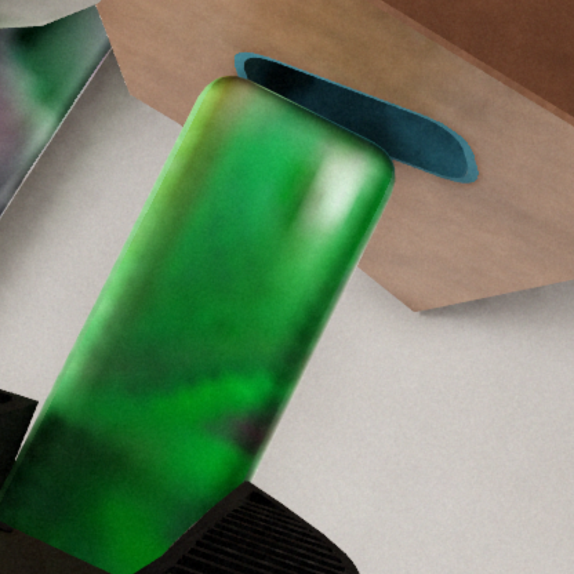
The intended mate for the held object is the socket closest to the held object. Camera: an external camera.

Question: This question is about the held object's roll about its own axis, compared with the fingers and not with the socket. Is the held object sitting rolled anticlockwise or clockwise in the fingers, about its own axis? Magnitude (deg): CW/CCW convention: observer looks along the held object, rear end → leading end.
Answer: Clockwise, 9 deg

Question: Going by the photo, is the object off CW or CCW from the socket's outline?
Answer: It's off 17° CW.

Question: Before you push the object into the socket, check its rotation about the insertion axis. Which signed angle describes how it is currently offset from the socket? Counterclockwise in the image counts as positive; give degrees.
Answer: -17°

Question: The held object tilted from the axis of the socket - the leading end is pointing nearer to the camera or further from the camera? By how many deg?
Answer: 0 deg

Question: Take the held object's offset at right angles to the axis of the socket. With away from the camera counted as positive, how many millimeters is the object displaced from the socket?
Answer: 1 mm
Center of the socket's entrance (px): [355, 117]
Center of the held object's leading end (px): [309, 118]
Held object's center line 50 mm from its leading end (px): [101, 521]
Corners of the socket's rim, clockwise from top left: [237, 47], [458, 130], [473, 187], [256, 106]
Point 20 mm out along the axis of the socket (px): [274, 277]
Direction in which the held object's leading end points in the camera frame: [0.44, -0.85, 0.31]
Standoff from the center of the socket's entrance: 2 mm
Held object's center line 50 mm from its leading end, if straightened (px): [102, 522]
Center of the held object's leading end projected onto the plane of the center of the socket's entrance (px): [317, 103]
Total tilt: 0 deg
